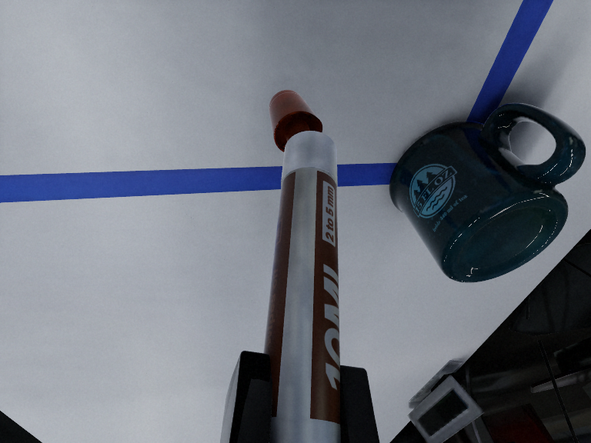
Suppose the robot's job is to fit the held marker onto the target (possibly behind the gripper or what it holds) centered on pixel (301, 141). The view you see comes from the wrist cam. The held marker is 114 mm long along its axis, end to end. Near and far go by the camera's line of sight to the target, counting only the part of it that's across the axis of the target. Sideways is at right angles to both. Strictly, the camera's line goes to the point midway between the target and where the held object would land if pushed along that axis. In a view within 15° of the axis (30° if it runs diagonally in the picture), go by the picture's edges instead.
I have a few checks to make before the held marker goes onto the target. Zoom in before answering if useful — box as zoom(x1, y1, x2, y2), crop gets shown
zoom(250, 120, 380, 250)
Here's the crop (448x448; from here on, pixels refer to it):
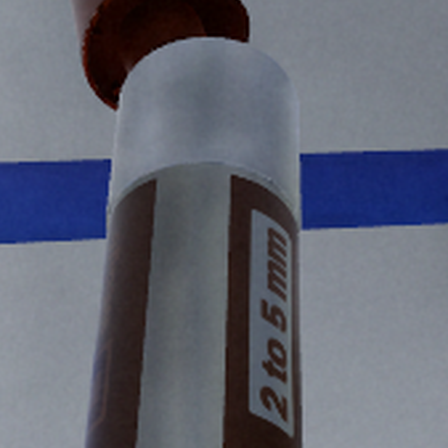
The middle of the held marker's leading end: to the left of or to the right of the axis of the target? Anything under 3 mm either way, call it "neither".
neither
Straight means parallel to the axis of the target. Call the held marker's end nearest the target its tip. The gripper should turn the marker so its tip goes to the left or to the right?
So the tip goes to the left.
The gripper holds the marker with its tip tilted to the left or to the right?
The tip is tilted to the right.
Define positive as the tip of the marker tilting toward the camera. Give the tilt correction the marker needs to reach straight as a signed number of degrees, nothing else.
-3.3
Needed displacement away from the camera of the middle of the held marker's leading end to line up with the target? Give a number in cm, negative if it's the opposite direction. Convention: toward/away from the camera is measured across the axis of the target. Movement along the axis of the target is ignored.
0.14
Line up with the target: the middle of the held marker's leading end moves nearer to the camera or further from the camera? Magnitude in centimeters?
0.14 cm further
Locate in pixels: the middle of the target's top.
(175, 75)
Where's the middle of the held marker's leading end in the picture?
(208, 107)
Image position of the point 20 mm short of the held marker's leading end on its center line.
(201, 260)
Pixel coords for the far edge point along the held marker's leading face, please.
(236, 168)
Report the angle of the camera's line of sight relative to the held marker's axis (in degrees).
42.0
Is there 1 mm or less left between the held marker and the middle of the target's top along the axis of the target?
no
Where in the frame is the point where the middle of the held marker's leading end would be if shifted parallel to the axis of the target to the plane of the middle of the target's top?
(186, 57)
